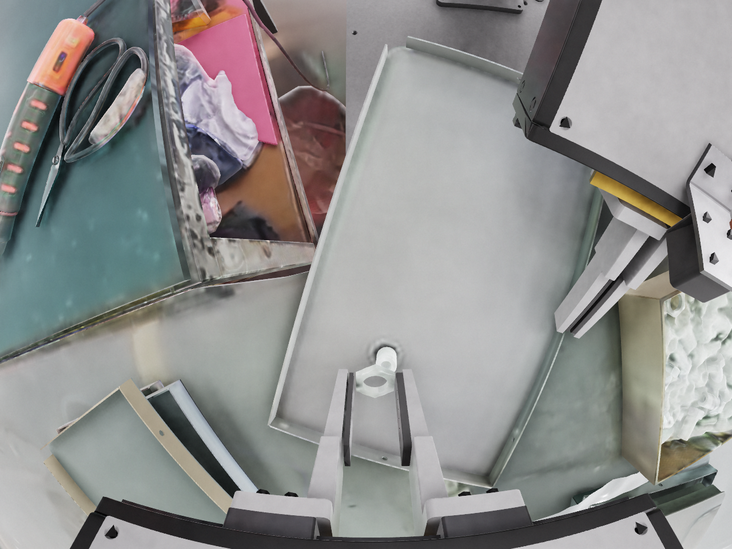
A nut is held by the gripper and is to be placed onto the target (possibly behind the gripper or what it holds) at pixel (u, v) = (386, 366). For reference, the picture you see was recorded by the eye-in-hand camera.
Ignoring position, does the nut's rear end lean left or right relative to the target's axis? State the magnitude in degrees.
Right, 5.7°
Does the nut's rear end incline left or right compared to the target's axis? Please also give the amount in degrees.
Right, 5.7°
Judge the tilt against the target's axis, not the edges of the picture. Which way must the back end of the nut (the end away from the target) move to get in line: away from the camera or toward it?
Toward it
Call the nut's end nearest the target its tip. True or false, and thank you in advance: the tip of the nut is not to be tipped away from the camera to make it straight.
False
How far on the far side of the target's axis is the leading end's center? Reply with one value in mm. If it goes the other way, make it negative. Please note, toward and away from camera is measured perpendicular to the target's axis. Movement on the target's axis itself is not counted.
-1.8
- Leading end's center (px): [375, 378]
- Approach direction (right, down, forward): [0.07, -0.08, 0.99]
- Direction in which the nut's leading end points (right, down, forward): [0.00, -0.50, 0.87]
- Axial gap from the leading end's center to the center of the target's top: 24.1 mm
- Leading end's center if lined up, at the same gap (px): [385, 383]
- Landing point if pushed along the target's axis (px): [377, 362]
